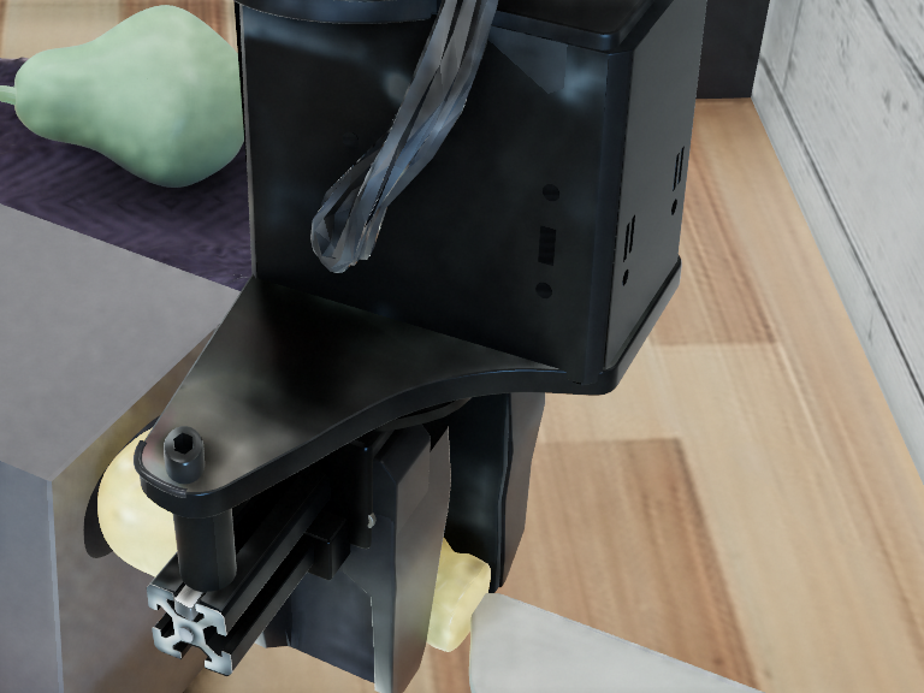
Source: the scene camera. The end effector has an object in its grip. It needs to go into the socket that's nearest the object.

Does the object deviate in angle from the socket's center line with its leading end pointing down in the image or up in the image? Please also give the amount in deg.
up, 1 degree
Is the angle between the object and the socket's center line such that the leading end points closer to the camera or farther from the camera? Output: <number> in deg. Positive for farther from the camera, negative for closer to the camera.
-1
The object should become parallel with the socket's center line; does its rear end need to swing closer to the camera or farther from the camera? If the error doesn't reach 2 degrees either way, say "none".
none
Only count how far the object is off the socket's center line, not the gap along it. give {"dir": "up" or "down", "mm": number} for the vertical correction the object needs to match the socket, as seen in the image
{"dir": "down", "mm": 1.1}
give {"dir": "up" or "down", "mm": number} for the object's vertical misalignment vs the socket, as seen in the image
{"dir": "up", "mm": 1.1}
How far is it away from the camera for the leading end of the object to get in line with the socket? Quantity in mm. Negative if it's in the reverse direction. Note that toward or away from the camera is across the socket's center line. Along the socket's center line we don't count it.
11.3
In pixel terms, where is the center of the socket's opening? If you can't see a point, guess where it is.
[135, 484]
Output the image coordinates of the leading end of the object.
[115, 467]
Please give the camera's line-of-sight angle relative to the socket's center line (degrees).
65 degrees
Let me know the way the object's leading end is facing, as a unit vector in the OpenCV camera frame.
[-0.89, -0.35, 0.28]
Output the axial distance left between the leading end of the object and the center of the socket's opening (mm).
1.4 mm
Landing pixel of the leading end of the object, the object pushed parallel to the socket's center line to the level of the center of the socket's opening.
[107, 464]
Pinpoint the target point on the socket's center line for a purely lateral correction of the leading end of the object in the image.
[143, 487]
